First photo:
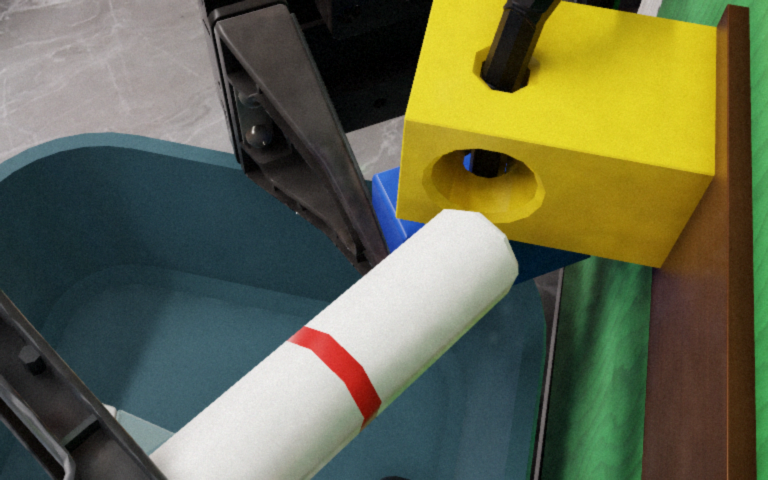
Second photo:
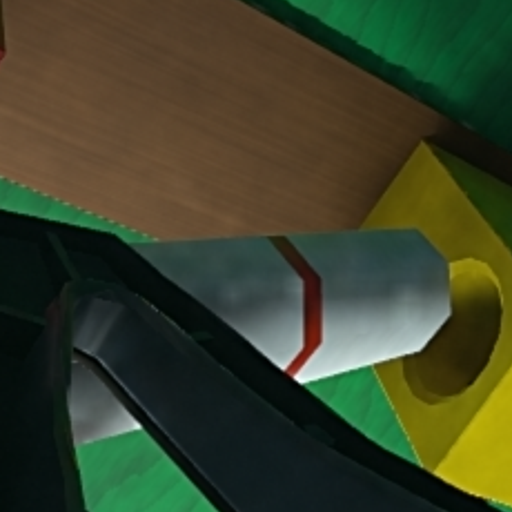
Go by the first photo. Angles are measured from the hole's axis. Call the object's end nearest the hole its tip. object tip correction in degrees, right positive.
-32
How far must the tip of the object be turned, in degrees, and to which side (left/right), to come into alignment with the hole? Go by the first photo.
32 degrees, left
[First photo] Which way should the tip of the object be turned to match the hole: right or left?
Left
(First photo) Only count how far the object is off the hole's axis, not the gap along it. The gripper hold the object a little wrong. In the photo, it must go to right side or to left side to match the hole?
Left side
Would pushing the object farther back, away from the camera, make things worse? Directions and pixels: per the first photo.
Yes
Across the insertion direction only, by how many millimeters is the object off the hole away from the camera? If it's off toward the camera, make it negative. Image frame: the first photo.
+2 mm
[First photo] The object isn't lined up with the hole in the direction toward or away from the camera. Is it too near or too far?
Too far
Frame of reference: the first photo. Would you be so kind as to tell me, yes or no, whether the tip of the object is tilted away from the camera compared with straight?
Yes
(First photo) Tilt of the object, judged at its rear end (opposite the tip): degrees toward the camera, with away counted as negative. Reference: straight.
4°
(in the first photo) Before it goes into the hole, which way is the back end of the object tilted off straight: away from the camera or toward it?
The back end is tilted 4° toward the camera.
